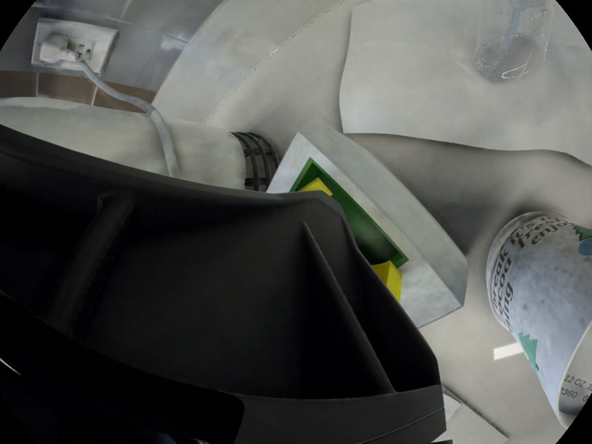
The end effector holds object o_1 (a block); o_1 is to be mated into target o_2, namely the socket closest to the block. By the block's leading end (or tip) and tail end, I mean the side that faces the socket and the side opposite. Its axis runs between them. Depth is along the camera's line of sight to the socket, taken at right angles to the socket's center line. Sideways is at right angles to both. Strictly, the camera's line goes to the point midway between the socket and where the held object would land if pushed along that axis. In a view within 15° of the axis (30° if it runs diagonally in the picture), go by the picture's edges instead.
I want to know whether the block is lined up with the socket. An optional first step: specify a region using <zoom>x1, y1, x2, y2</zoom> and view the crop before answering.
<zoom>250, 130, 470, 350</zoom>
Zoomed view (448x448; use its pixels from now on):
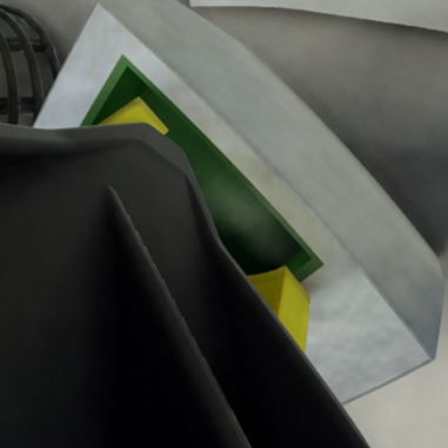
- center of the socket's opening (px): (180,199)
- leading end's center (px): (183,234)
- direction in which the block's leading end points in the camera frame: [0.42, -0.37, 0.83]
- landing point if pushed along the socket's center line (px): (200,220)
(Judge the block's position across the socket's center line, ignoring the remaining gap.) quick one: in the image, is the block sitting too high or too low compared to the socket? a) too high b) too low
b
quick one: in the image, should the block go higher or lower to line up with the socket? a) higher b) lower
a
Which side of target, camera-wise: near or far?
Near.
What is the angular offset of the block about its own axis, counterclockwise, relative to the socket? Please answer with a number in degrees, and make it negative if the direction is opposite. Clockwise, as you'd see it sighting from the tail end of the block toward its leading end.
-8.5
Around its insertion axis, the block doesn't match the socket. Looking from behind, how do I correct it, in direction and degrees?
Counter-clockwise by 8.5°
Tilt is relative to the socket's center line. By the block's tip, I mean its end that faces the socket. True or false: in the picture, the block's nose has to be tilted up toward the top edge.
False
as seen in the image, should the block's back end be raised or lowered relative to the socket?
it should be raised.
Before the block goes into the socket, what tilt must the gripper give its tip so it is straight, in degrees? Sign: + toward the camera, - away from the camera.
+10.8°
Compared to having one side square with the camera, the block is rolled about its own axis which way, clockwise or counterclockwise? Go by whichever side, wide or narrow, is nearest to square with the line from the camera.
clockwise
